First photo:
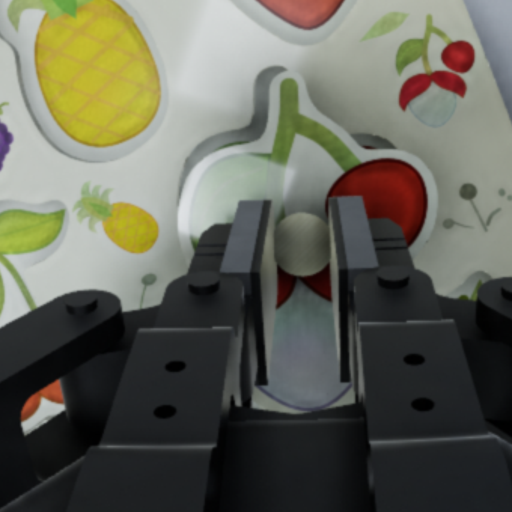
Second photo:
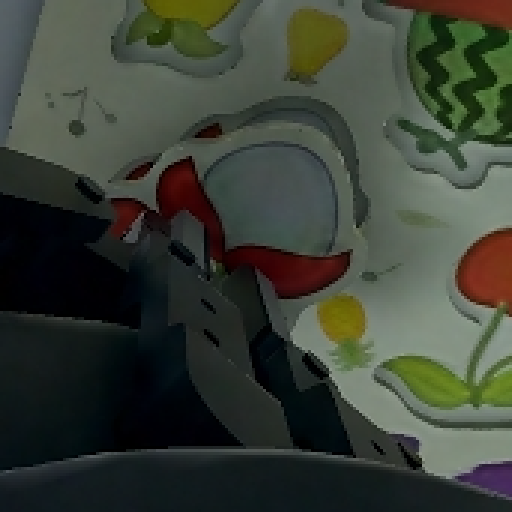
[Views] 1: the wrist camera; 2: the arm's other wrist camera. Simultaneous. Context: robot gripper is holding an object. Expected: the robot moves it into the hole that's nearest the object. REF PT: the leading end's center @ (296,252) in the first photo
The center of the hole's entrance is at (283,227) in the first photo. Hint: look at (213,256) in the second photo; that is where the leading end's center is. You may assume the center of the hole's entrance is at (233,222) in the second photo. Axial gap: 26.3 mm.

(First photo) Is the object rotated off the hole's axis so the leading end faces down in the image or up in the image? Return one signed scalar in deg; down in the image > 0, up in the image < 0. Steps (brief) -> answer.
Leading end at (296,252)
10 mm back along its center line: (295,258)
If it were straight, that would be at (295,262)
The difference has a component of 4.1 px up in the image
At about 4.71 px/mm, that's 4.1 / 4.71 = 0.9 mm
Its back end leans asin(0.9 / 10) = 5° that way, so its leading end points down in the image
So: 5
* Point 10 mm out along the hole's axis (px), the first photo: (281,234)
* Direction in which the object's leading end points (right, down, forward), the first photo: [-0.01, -0.02, 1.00]
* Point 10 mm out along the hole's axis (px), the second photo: (230,238)
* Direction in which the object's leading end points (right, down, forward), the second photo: [0.24, -0.40, 0.88]
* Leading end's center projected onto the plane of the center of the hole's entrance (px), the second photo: (224,210)
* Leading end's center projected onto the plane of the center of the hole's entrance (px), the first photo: (298,230)
